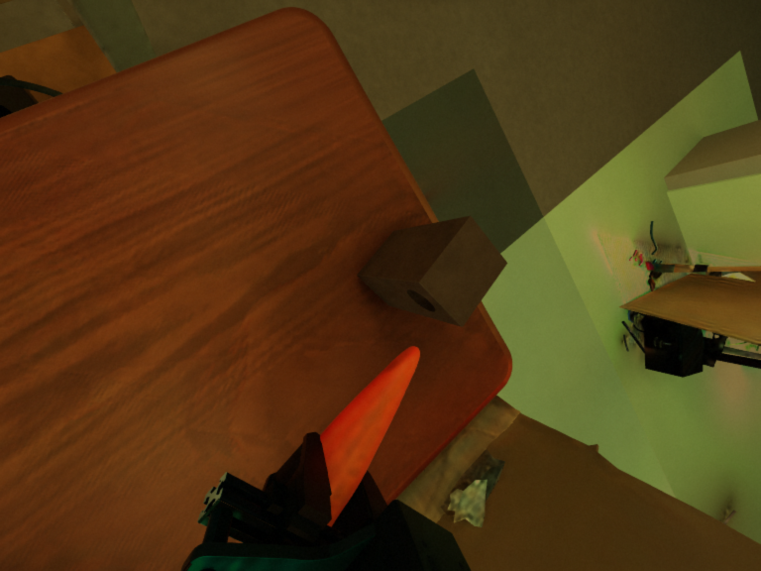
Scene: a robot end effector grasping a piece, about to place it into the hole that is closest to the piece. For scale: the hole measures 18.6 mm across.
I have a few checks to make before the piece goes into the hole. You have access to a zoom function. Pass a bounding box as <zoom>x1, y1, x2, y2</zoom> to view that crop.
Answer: <zoom>290, 260, 520, 490</zoom>
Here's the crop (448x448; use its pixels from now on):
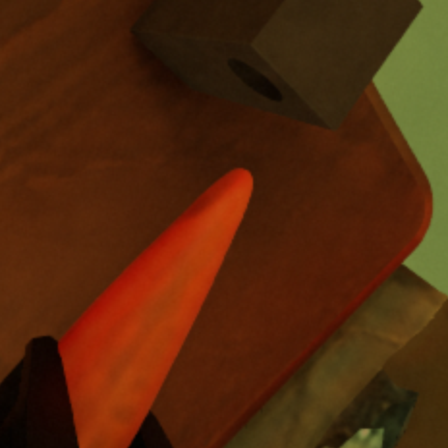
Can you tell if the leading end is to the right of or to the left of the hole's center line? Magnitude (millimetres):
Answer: Right, 12.9 mm
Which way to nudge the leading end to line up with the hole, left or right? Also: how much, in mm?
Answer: Left, 12.9 mm
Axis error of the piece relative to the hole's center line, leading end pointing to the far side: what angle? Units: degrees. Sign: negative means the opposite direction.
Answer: 1
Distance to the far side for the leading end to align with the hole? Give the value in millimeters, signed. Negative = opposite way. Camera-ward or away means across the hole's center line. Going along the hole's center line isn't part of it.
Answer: 0.8
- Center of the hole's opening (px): [254, 80]
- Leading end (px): [247, 170]
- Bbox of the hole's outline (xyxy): [227, 58, 282, 101]
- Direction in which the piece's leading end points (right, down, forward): [0.61, -0.76, 0.24]
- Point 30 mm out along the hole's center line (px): [188, 167]
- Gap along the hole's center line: 21.2 mm
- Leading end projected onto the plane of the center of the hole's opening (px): [293, 108]
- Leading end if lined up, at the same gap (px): [208, 140]
